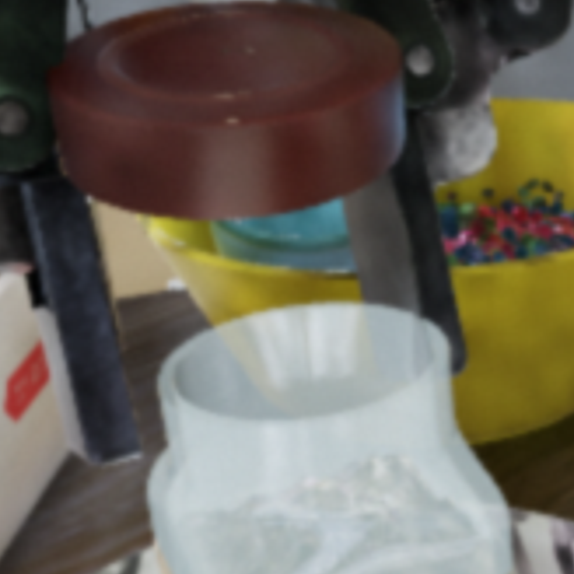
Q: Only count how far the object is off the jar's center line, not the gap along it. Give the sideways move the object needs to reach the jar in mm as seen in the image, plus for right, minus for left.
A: +5 mm
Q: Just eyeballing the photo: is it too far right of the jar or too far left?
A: It's too far left.
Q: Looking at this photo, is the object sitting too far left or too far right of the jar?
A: It's sitting too far left.
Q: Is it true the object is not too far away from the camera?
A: No
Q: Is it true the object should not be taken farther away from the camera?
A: Yes
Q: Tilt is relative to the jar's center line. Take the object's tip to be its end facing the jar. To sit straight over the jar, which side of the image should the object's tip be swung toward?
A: Right
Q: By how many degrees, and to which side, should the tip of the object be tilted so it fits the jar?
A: 2° to the right
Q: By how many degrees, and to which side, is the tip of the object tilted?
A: 2° to the left
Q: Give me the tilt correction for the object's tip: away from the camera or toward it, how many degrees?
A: Toward the camera, 10°
